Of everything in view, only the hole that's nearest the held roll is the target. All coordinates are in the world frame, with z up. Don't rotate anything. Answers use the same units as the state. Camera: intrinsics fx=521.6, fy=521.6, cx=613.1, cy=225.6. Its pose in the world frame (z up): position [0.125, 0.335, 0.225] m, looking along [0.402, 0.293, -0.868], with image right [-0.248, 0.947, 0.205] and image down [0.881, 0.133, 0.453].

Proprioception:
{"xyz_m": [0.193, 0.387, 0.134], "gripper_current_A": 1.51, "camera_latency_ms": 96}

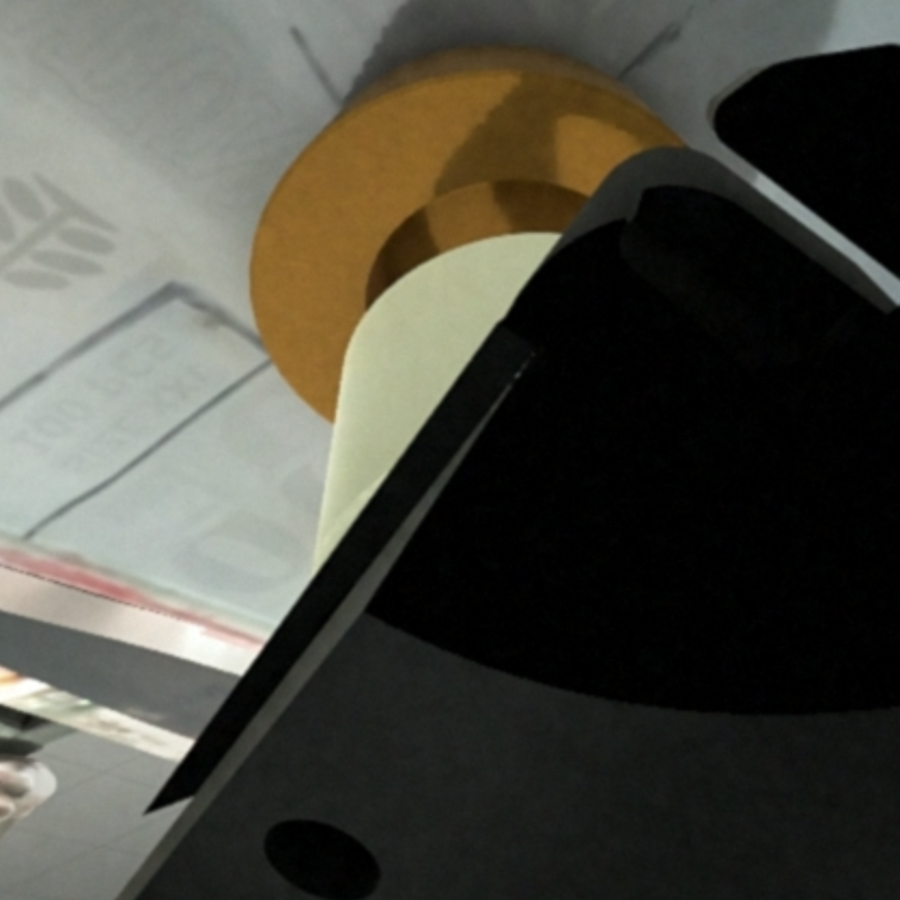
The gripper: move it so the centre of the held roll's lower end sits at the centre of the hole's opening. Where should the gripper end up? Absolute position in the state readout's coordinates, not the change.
[0.193, 0.387, 0.108]

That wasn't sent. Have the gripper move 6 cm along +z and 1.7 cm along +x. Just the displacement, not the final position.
[0.017, 0.000, 0.060]
